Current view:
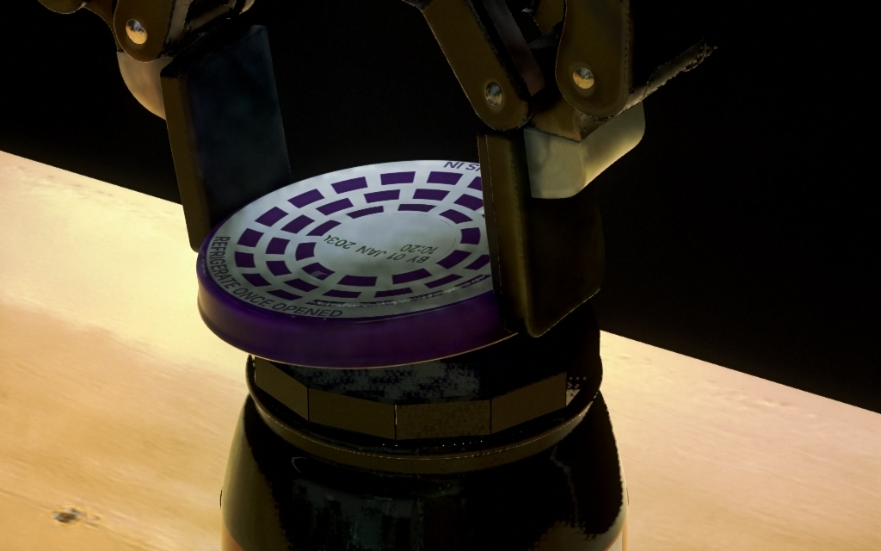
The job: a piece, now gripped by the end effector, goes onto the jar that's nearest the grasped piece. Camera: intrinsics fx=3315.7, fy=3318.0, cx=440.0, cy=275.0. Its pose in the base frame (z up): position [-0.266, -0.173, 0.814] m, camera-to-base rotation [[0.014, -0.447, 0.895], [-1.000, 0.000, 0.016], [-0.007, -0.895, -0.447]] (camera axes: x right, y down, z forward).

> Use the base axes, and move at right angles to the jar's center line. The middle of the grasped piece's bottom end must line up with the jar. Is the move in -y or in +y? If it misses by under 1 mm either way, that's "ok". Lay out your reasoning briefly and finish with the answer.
Move right ≈ 5.3 mm, along [0.03, -1.00, 0.00]
Move away from the camera ≈ -6.1 mm, along [1.00, 0.03, 0.00]
y: 5.3 × -1.0 + -6.1 × 0.03 = -5.5 mm
So: -y
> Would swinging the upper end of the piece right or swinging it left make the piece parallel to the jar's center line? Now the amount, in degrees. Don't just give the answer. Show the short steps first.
Bottom at x=392, y=280
10 mm back along its center line: x=385, y=227
If it were straight, that would be at x=391, y=228
The difference has a component of 5.9 px left
At about 5.86 px/mm, that's 5.9 / 5.86 = 1.0 mm
Its upper end leans asin(1.0 / 10) = 6° that way, so its bottom points right
So: 6° right
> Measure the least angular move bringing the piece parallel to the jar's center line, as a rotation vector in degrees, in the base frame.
[6, -1, 0]
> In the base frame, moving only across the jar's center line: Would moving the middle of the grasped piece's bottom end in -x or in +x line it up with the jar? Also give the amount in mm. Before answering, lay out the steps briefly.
Move right ≈ 5.3 mm, along [0.03, -1.00, 0.00]
Move away from the camera ≈ -6.1 mm, along [1.00, 0.03, 0.00]
x: 5.3 × 0.03 + -6.1 × 1.0 = -5.9 mm
So: 5.9 mm -x
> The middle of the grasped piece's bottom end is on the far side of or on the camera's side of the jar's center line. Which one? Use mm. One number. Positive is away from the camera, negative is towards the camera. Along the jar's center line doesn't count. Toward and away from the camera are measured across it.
6.1
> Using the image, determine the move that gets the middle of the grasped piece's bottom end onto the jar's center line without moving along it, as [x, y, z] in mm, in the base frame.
[-5.9, -5.5, 0.0]
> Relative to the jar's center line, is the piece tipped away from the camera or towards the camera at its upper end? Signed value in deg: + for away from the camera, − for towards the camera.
2
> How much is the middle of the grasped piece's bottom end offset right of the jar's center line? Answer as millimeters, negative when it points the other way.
-5.3
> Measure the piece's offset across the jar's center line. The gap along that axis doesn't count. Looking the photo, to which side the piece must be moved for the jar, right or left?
Right
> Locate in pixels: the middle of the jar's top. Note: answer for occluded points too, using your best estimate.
x=423, y=320
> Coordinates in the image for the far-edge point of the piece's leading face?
x=392, y=202
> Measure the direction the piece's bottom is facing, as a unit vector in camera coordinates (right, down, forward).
[0.11, 0.90, 0.42]
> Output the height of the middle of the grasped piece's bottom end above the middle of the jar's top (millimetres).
4.6
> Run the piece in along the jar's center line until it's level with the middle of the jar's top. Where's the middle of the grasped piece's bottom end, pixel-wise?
x=392, y=304
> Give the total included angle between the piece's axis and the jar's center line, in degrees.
6
